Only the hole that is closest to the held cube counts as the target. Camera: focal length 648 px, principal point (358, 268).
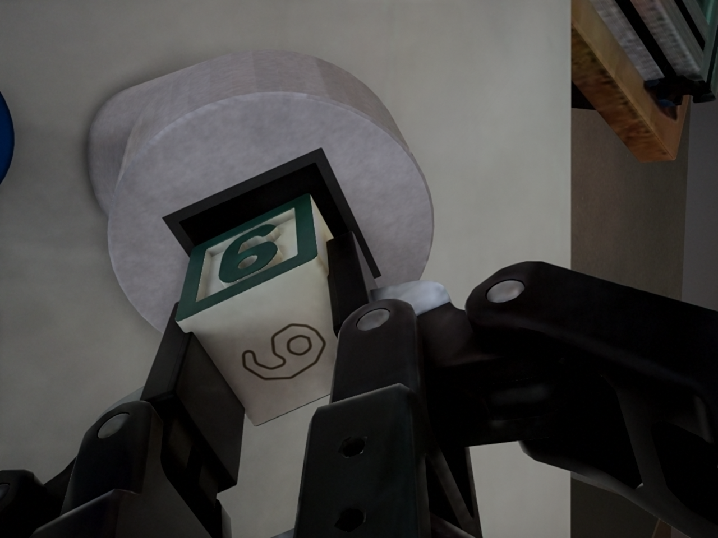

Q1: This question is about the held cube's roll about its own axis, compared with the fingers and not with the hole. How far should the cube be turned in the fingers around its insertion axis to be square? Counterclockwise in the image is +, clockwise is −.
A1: -2°

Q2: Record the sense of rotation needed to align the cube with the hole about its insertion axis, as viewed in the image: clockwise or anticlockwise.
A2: clockwise

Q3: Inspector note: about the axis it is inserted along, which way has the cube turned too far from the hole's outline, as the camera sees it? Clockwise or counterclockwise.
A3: counterclockwise

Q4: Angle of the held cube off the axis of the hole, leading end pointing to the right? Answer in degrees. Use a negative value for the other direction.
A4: 3

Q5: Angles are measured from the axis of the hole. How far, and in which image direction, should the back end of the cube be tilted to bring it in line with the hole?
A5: 3° to the right

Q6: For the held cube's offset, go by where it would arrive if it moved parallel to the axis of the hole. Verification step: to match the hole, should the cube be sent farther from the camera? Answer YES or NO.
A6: NO

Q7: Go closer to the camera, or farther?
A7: Closer.

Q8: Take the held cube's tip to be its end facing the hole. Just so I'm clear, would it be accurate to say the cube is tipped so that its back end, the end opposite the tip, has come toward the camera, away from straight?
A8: Yes

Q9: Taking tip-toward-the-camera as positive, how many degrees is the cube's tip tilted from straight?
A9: -7 degrees
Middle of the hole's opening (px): (278, 248)
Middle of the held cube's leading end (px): (281, 272)
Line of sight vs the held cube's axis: 29°
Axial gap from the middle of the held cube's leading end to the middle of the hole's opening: 4 mm
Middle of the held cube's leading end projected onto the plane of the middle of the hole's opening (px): (279, 262)
